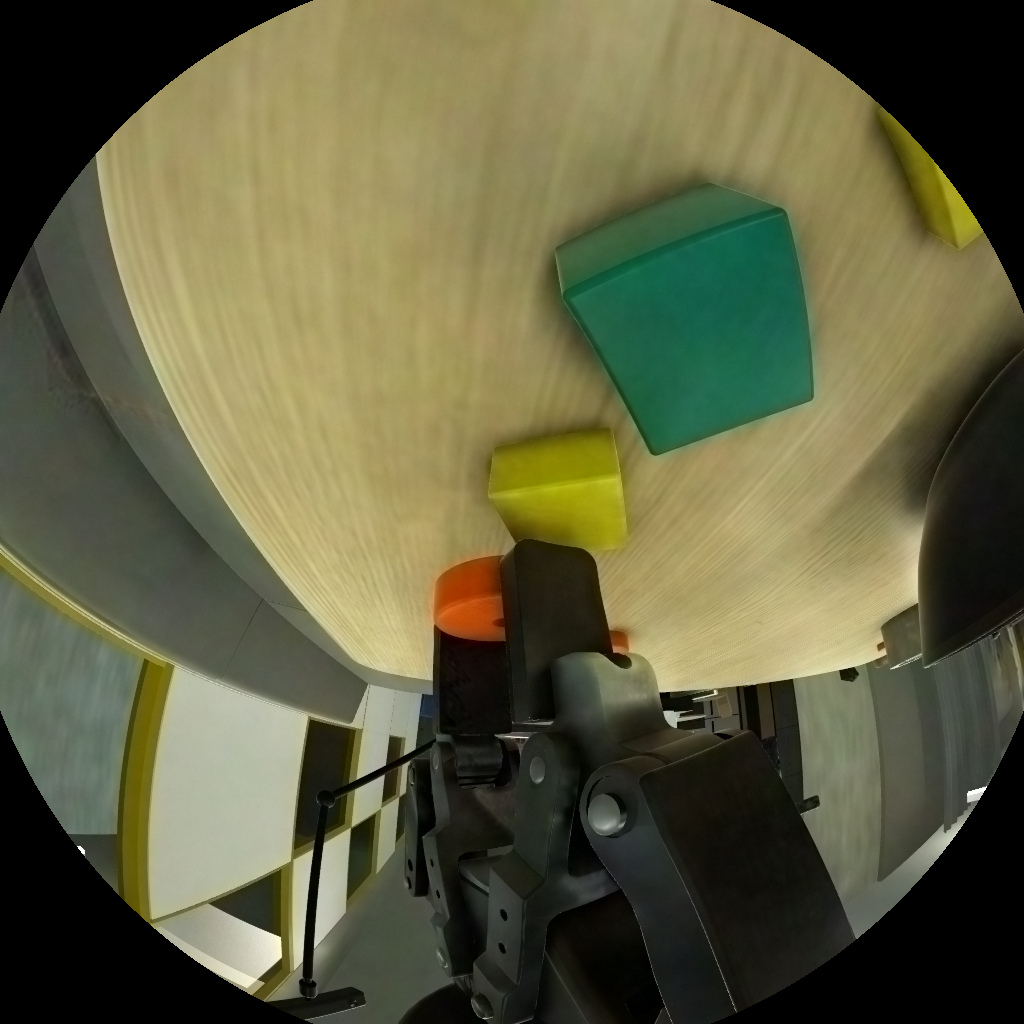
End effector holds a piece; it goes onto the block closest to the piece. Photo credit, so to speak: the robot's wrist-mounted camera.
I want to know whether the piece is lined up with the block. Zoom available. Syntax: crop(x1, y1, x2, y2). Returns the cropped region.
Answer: crop(310, 310, 720, 720)
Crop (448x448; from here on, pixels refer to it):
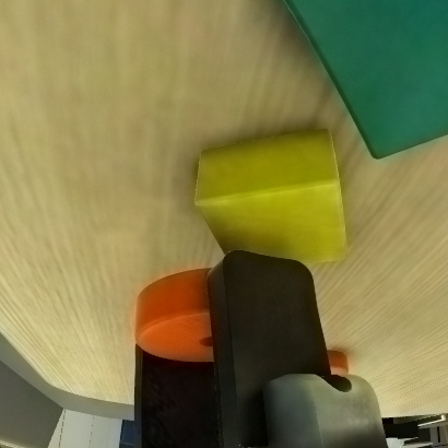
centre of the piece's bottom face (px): (211,301)
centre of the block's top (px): (278,234)
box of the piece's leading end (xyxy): [135, 264, 287, 328]
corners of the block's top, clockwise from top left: (191,203), (339,180), (348,260), (233,274)
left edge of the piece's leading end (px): (136,306)
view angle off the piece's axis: 66.2°
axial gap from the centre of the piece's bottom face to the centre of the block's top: 1.16 cm
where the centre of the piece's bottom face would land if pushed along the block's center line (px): (214,260)
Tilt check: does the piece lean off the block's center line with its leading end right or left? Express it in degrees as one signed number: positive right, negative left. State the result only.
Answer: -7.2
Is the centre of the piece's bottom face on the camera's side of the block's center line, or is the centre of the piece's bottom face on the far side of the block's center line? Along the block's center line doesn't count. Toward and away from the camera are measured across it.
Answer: far side
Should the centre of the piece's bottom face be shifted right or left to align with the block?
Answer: right
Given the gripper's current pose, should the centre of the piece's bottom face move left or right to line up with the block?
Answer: right
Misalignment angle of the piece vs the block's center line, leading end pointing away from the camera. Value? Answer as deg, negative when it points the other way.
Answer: -1.0
